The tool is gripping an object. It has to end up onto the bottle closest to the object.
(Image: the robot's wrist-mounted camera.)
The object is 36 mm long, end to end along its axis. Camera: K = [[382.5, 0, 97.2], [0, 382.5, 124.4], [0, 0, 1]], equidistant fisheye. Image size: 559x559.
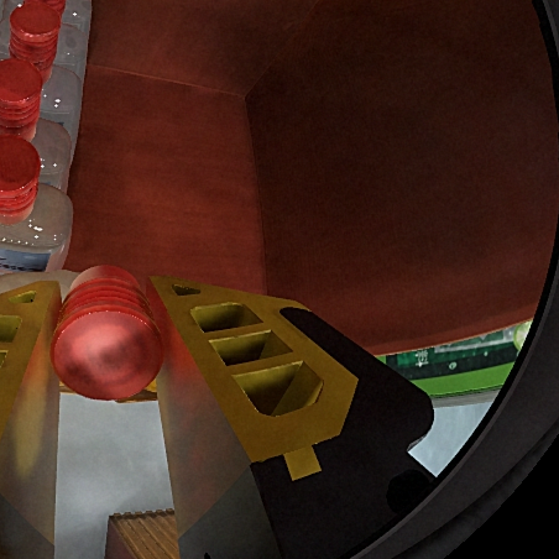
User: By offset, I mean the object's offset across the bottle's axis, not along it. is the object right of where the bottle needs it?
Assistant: yes
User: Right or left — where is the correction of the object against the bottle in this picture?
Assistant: Left
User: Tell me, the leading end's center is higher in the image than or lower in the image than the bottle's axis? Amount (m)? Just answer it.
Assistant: lower, 0.001 m
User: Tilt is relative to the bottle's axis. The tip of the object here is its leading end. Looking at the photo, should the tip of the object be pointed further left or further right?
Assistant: It should be pointed further left.
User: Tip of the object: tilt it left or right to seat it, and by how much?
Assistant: Left by 10°
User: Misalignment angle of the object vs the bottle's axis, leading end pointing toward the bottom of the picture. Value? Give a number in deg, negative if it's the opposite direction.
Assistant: -25
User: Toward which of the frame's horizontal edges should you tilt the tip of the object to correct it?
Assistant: Toward the bottom edge
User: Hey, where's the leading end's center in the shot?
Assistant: (105, 299)
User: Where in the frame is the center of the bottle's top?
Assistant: (63, 298)
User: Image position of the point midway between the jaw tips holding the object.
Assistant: (103, 295)
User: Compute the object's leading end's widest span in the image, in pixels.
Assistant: 74 px
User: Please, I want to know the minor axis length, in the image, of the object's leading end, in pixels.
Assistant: 67 px
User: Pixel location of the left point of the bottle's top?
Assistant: (33, 296)
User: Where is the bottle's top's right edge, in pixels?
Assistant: (92, 299)
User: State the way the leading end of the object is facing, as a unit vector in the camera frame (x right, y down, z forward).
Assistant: [0.01, 0.12, 0.99]
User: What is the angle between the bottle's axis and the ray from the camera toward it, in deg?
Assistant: 9°
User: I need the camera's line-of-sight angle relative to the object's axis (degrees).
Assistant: 19°
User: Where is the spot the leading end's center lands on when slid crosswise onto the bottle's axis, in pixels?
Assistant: (68, 293)
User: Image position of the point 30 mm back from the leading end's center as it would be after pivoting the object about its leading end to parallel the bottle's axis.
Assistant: (135, 283)
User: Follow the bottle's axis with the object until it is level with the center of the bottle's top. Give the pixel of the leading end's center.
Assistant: (96, 303)
